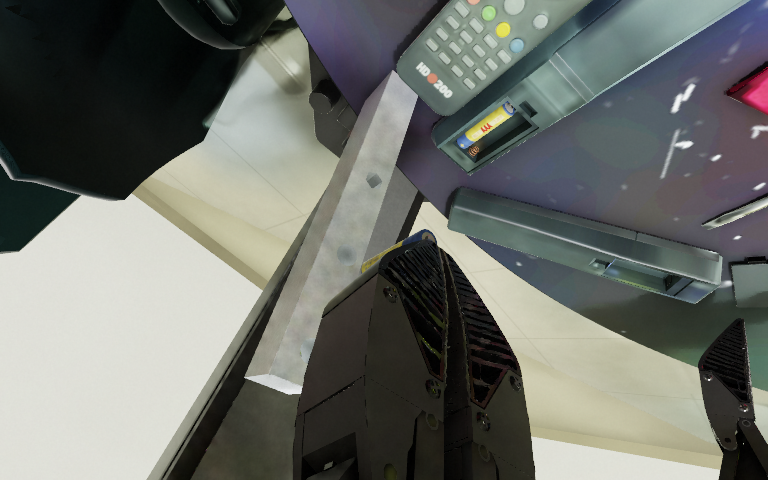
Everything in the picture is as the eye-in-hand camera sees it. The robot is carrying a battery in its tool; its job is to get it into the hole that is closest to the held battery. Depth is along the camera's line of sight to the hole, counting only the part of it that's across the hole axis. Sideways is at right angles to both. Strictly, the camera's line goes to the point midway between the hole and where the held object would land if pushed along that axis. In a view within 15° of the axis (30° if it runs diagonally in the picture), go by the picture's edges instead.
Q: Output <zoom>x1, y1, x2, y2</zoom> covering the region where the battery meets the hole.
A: <zoom>300, 240, 400, 340</zoom>
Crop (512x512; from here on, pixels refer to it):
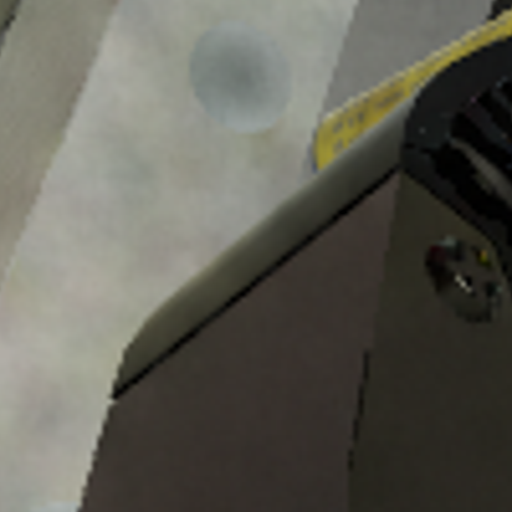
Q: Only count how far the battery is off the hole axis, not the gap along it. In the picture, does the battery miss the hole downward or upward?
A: It misses downward in the picture.
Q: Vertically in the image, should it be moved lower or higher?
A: Higher
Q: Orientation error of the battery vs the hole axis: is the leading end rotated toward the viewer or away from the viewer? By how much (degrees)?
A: Toward, 4.7°
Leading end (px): (352, 162)
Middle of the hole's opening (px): (241, 76)
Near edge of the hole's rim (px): (197, 98)
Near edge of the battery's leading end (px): (315, 184)
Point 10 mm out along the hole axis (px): (290, 47)
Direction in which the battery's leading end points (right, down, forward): [-0.59, 0.36, 0.72]
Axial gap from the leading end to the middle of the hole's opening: 12 mm
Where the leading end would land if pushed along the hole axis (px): (289, 193)
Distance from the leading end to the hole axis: 13 mm
